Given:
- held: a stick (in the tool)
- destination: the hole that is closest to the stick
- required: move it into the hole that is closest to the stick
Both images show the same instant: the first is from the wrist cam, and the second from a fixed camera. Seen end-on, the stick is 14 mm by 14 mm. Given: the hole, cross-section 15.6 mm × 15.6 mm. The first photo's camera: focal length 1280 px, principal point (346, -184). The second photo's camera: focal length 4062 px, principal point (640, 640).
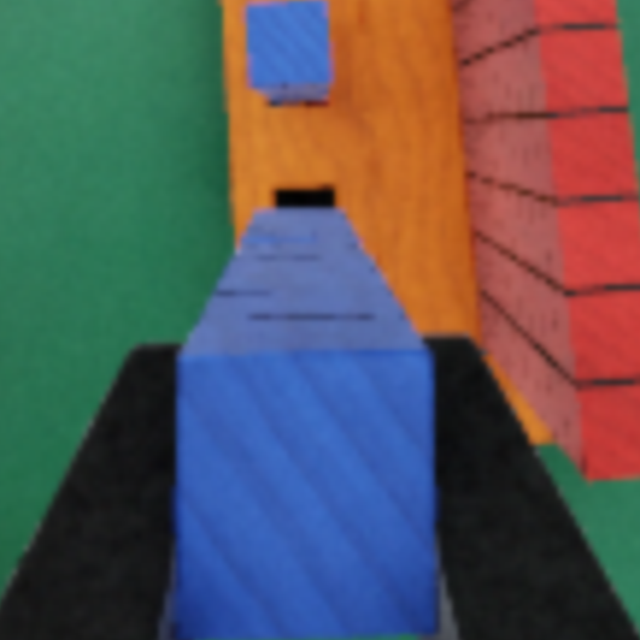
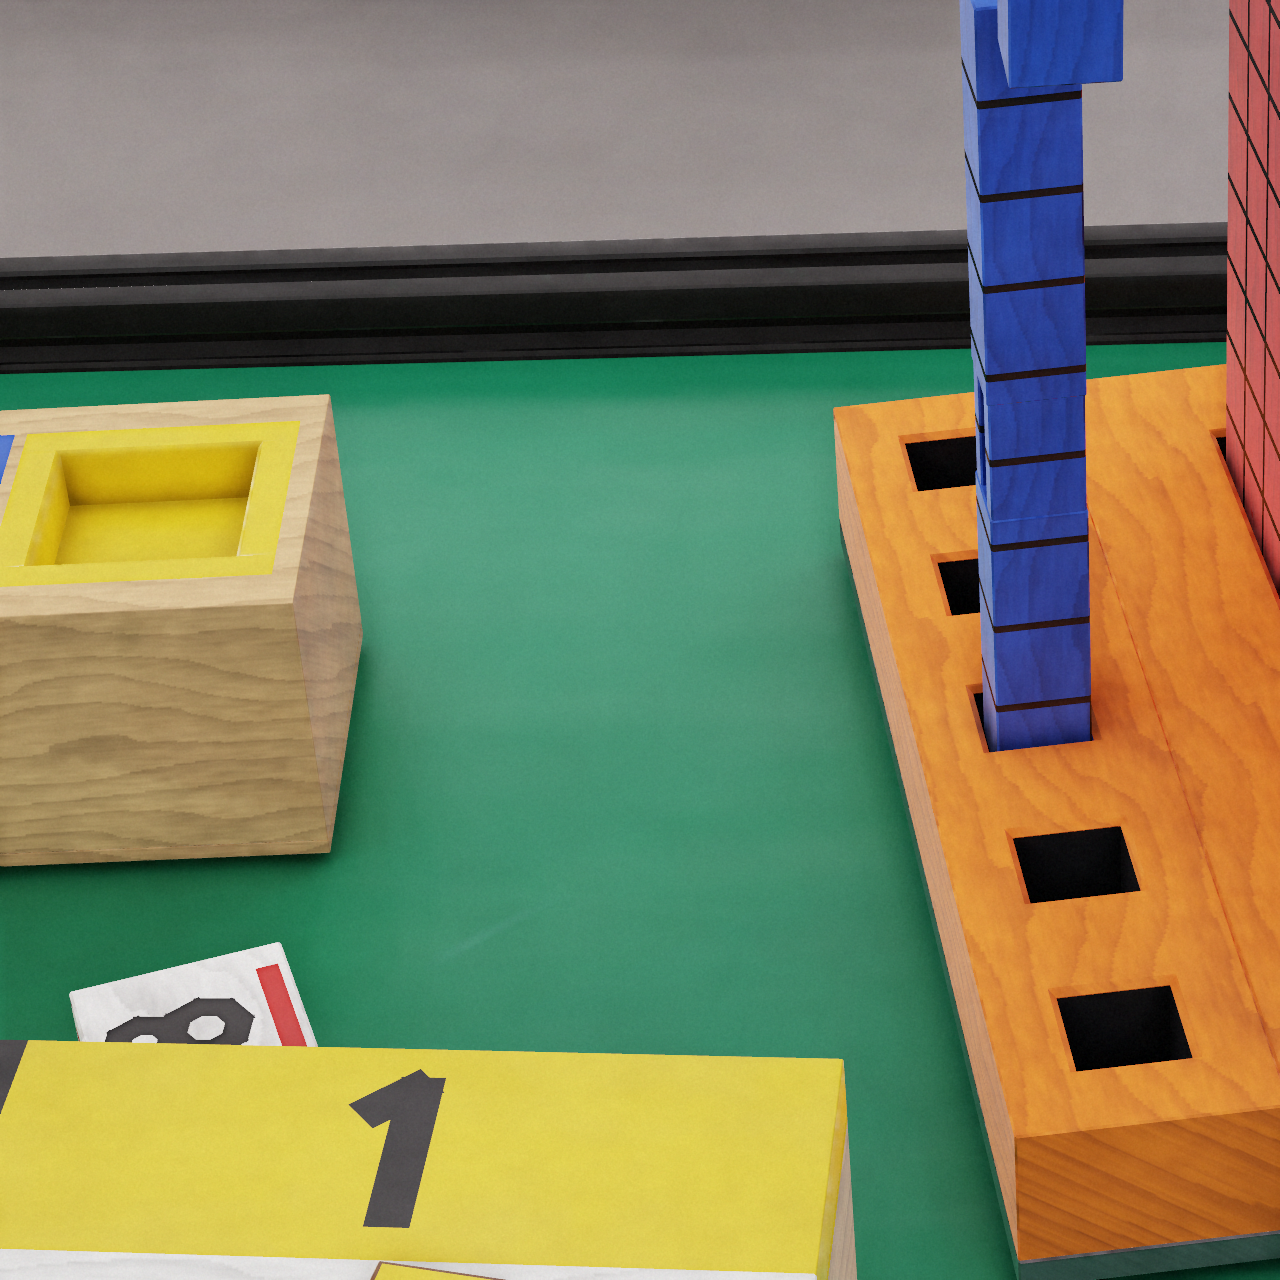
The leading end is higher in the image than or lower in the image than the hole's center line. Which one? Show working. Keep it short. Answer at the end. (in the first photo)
Leading end at (298, 255), hole at (305, 219)
Gap along the axis ≈ 122.8 mm
Pushed straight in, it lands at (305, 208)
Its miss has a component of 11.7 px up in the image
Scale that way ≈ 4.17 px/mm
Offset = 11.7 / 4.17 = 2.8 mm
=> higher
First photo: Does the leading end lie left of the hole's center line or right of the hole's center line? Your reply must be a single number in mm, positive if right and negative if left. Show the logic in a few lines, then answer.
Leading end at (298, 255), hole at (305, 219)
Gap along the axis ≈ 122.8 mm
Pushed straight in, it lands at (305, 208)
Its miss has a component of 0.1 px right
Scale that way ≈ 3.96 px/mm
Offset = 0.1 / 3.96 = 0.0 mm
=> 0.0
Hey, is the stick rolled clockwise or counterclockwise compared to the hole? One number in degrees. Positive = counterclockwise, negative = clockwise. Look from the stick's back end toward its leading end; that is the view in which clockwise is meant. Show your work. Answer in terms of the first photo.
Across its leading end, its midline runs from (255, 255) to (342, 254)
Matched to the hole, that would run from (255, 258) to (342, 251)
So it's rolled about 4° clockwise
=> -4
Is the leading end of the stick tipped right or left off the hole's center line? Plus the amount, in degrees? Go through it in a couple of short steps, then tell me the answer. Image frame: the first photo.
Leading end at (298, 255)
50 mm back along its center line: (300, 292)
If it were straight, that would be at (293, 294)
The difference has a component of 6.6 px right
At about 8.22 px/mm, that's 6.6 / 8.22 = 0.8 mm
Its back end leans asin(0.8 / 50) = 1° that way, so its leading end points left
=> 1 degree left
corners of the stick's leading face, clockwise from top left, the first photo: (255, 209), (342, 208), (343, 301), (254, 302)
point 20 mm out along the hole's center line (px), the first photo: (304, 225)
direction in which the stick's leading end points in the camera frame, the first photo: [-0.04, 0.24, 0.97]
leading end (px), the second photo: (1059, 60)
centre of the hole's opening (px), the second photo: (1076, 859)
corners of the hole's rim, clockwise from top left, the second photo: (1008, 830), (1122, 817), (1145, 888), (1028, 901)
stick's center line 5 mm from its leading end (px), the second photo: (1059, 24)
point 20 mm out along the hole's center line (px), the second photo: (1074, 744)
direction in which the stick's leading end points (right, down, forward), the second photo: [0.06, 0.83, 0.56]
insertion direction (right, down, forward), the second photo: [0.08, 0.82, 0.56]
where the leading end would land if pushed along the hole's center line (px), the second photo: (1074, 847)
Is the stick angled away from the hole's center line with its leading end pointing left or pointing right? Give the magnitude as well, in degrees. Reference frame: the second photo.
1 degree left
